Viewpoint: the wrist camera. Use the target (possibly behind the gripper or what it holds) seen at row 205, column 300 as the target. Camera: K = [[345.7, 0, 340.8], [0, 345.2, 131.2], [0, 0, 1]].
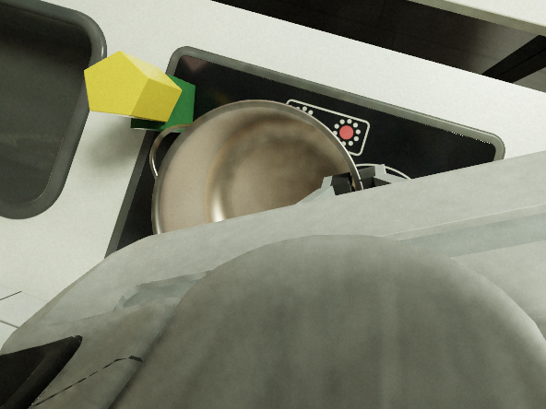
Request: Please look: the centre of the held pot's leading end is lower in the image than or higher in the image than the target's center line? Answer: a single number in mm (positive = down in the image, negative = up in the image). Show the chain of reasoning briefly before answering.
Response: Leading end at (285, 197), target at (300, 205)
Gap along the axis ≈ 34.0 mm
Pushed straight on, it lands at (295, 192)
Its miss has a component of 13.2 px up in the image
Scale that way ≈ 1.3 px/mm
Offset = 13.2 / 1.3 = 10.2 mm
Answer: -10.2
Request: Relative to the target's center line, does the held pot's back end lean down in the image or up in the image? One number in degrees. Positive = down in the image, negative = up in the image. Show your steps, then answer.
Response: Leading end at (285, 197)
50 mm back along its center line: (255, 212)
If it were straight, that would be at (265, 208)
The difference has a component of 3.7 px down in the image
At about 1.89 px/mm, that's 3.7 / 1.89 = 2.0 mm
Its back end leans asin(2.0 / 50) = 2° that way, so its leading end points up in the image
Answer: 2
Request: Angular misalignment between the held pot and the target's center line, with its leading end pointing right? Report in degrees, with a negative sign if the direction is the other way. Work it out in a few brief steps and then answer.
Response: Leading end at (285, 197)
50 mm back along its center line: (255, 212)
If it were straight, that would be at (265, 208)
The difference has a component of 10.5 px left
At about 1.84 px/mm, that's 10.5 / 1.84 = 5.7 mm
Its back end leans asin(5.7 / 50) = 7° that way, so its leading end points right
Answer: 7
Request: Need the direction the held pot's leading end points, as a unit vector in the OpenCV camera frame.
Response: [0.17, 0.03, 0.99]
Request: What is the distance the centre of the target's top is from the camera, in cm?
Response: 27.6 cm
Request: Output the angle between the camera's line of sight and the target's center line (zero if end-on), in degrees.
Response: 13
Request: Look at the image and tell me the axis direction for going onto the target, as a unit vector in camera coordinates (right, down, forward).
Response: [0.06, 0.07, 1.00]
